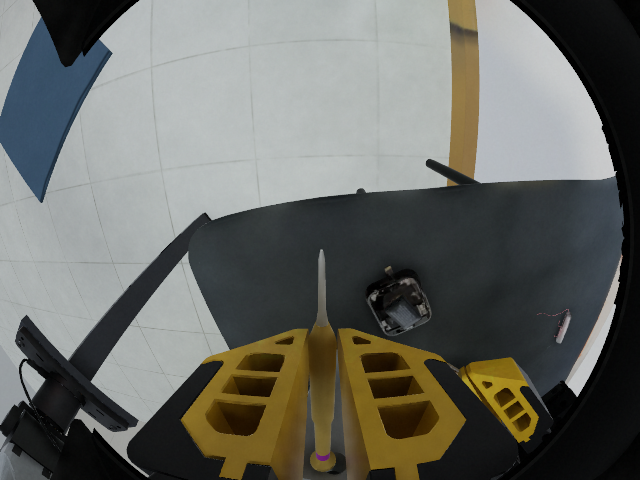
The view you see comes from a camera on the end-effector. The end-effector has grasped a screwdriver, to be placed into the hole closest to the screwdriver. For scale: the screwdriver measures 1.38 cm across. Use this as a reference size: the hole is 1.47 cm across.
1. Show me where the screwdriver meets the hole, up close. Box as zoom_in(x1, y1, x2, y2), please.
zoom_in(280, 380, 380, 480)
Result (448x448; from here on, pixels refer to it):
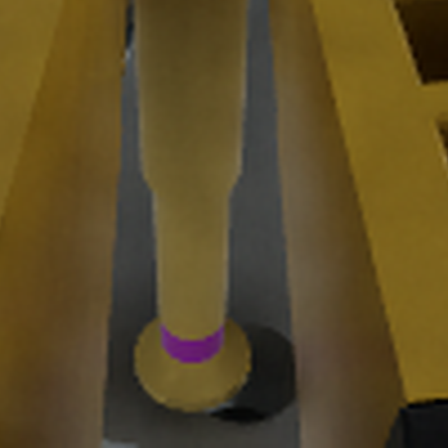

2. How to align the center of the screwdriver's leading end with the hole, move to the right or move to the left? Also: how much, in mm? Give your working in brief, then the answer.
Leading end at (192, 366), hole at (243, 372)
Gap along the axis ≈ 3.5 mm
Pushed straight in, it lands at (192, 375)
Its miss has a component of 51.1 px to the left
Scale that way ≈ 8.02 px/mm
Offset = 51.1 / 8.02 = 6.4 mm
Final answer: right, 6.4 mm

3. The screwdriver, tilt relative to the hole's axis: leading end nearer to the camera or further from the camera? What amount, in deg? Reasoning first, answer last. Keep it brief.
Leading end at (192, 366)
50 mm back along its center line: (191, 160)
If it were straight, that would be at (190, 192)
The difference has a component of 33.5 px further from the camera
At about 8.71 px/mm, that's 33.5 / 8.71 = 3.8 mm
Its back end leans asin(3.8 / 50) = 4° that way, so its leading end points nearer to the camera
Final answer: nearer, 4°

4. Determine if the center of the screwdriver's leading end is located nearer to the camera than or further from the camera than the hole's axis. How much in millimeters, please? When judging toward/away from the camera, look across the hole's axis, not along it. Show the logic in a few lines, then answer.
Leading end at (192, 366), hole at (243, 372)
Gap along the axis ≈ 3.5 mm
Pushed straight in, it lands at (192, 375)
Its miss has a component of 3.6 px nearer to the camera
Scale that way ≈ 6.79 px/mm
Offset = 3.6 / 6.79 = 0.5 mm
Final answer: nearer, 0.5 mm
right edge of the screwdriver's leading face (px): (249, 367)
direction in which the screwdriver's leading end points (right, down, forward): [0.01, 0.94, 0.35]
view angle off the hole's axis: 20°
